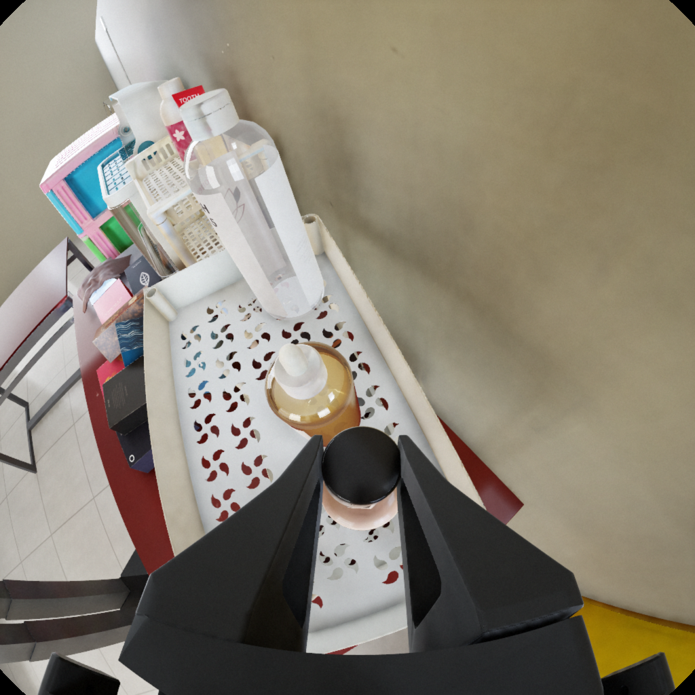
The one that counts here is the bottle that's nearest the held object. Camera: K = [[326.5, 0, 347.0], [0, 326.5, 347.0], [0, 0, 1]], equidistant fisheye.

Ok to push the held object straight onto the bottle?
Not yet. Tilt the held object's tail end 6° to the left, pivoting on its leading end. Shift the held object 3.0 mm toward the bottom of the picture. Then guide it straight on.
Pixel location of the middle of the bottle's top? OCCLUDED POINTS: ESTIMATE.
(358, 482)
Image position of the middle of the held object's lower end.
(358, 473)
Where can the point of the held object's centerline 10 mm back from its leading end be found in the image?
(358, 469)
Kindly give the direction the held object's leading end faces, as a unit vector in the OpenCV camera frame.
[0.02, 0.49, 0.87]
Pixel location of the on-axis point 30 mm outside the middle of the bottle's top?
(349, 474)
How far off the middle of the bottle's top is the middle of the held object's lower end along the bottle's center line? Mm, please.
Unclear when looking along the axis: probably 0 to 11 mm. A side view would settle it.
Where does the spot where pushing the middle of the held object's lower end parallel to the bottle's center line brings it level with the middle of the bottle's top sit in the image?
(360, 475)
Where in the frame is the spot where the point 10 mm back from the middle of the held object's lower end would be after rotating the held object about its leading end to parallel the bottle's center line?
(355, 469)
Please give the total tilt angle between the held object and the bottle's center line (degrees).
6
